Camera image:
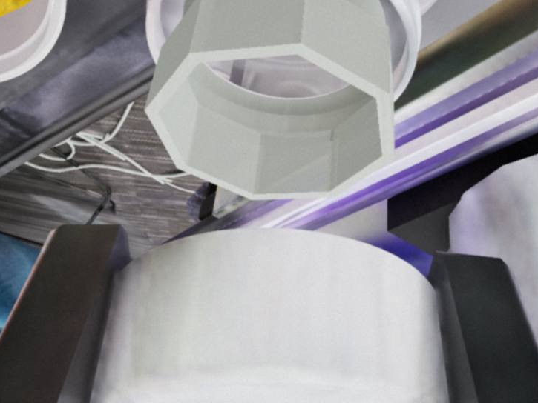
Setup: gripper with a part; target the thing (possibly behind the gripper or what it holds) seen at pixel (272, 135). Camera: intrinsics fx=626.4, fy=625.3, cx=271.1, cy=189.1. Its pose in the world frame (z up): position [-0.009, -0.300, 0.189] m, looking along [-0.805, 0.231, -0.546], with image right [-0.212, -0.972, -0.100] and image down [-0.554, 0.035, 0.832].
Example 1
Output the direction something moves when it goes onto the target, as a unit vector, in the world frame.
[0.00, 0.00, -1.00]

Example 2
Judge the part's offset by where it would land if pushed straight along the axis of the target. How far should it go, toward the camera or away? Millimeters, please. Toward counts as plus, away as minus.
+6.8 mm

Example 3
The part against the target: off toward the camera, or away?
away

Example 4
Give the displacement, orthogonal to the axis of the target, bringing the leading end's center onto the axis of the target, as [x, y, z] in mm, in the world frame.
[7.2, 0.6, 0.0]

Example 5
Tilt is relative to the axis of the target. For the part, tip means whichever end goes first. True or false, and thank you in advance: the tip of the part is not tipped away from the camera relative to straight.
False

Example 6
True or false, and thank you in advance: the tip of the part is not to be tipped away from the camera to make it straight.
True

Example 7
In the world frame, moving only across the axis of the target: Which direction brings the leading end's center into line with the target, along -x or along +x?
+x

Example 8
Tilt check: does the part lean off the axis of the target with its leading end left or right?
left

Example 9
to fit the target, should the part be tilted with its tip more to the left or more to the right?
right
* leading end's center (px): [273, 315]
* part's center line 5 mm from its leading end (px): [272, 360]
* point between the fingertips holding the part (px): [277, 297]
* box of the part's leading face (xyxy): [110, 225, 438, 374]
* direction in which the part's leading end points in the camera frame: [0.03, -0.80, 0.60]
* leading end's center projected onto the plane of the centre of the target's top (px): [289, 171]
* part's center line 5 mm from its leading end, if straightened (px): [269, 361]
